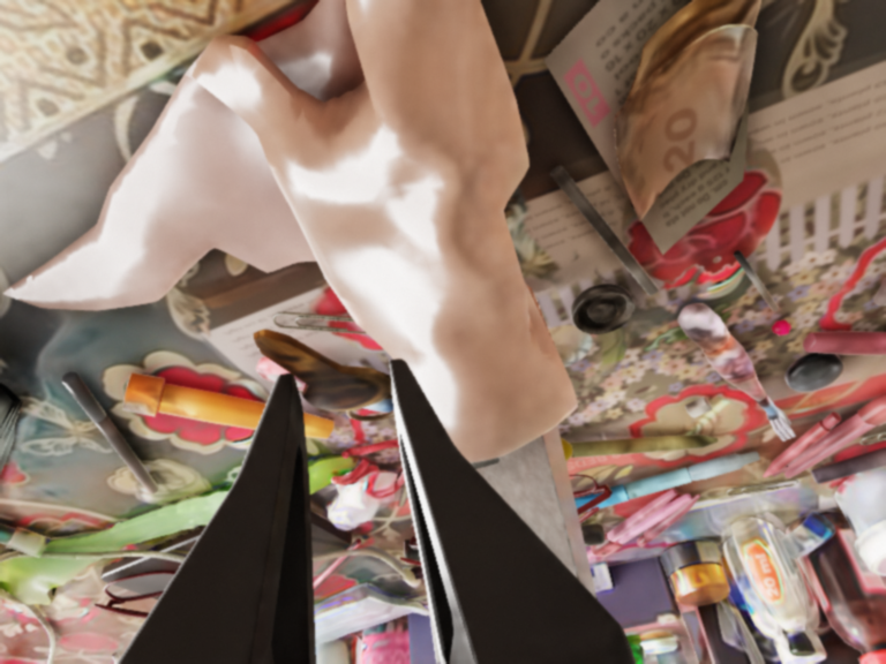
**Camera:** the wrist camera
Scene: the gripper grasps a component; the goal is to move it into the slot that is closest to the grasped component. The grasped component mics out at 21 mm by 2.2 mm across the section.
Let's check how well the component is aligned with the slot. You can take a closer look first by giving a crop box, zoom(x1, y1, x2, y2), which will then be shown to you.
zoom(190, 130, 640, 580)
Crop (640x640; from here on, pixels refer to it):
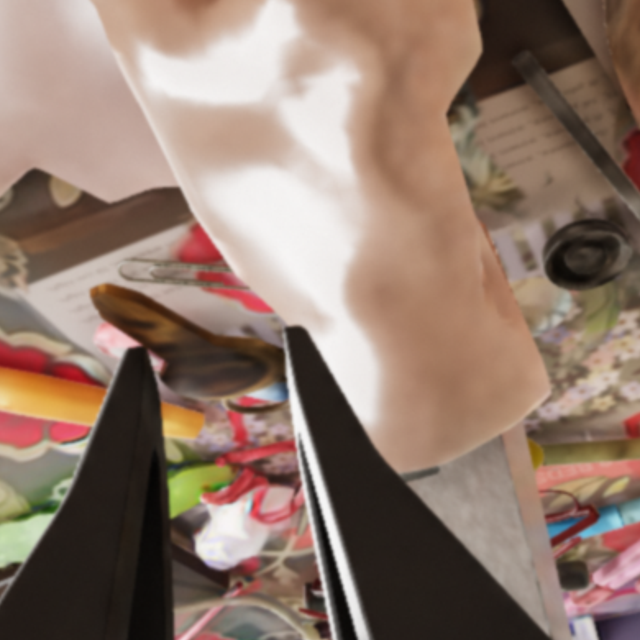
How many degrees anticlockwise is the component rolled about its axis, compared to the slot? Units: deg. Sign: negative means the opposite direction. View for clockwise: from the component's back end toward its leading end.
1
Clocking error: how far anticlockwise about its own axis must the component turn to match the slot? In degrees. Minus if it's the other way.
-1
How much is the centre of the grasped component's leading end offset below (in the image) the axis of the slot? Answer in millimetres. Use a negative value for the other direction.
3.3
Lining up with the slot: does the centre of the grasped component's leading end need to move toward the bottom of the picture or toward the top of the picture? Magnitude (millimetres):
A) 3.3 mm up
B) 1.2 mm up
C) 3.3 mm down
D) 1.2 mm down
A
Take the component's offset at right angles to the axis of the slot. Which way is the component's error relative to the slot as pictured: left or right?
Right
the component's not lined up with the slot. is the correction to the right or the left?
to the left
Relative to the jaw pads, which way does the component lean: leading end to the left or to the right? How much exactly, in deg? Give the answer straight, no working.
Right, 25 degrees
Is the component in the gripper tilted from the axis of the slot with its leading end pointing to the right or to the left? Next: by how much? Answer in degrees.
Right, 1 degree
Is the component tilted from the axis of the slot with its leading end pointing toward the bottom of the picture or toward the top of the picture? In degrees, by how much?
0 degrees
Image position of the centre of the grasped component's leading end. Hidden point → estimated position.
(284, 406)
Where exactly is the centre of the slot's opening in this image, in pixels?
(400, 477)
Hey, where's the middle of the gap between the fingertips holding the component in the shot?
(219, 358)
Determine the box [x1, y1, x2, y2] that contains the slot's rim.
[362, 464, 440, 491]
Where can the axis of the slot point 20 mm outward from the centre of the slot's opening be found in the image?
(375, 461)
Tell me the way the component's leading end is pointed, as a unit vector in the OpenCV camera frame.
[0.37, 0.39, 0.85]
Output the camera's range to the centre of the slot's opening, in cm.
23.4 cm
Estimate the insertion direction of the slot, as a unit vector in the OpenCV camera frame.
[0.35, 0.39, 0.85]
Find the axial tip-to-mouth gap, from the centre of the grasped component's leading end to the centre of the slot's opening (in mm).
79.3 mm
